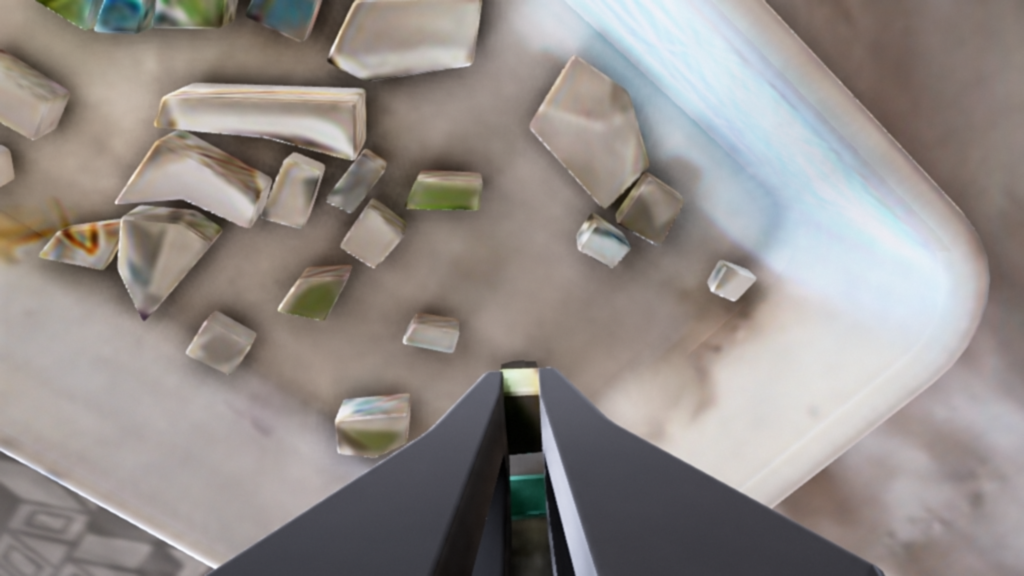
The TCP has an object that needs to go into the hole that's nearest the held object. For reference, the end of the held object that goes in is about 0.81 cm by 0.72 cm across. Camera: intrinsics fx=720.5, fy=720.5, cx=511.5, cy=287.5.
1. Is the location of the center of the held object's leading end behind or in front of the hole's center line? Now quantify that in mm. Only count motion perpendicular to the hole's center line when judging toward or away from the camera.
4.0 mm behind
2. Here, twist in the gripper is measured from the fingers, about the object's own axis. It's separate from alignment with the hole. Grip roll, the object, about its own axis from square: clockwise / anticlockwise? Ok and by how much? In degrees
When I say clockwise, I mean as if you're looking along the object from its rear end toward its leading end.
1° anticlockwise
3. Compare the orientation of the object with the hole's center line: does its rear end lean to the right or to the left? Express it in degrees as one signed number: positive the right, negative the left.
1
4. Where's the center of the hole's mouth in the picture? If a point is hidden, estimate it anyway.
(527, 496)
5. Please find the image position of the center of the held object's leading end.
(525, 441)
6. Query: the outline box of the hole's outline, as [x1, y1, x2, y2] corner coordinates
[504, 476, 552, 516]
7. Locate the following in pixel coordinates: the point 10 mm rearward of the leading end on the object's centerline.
(521, 392)
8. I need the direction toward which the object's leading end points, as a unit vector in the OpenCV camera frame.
[0.07, 0.90, 0.43]
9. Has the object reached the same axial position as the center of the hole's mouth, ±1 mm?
no
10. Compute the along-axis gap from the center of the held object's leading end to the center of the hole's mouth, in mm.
8.7
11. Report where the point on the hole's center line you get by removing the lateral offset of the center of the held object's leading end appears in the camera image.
(523, 456)
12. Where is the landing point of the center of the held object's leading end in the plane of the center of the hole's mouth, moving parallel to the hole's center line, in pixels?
(528, 480)
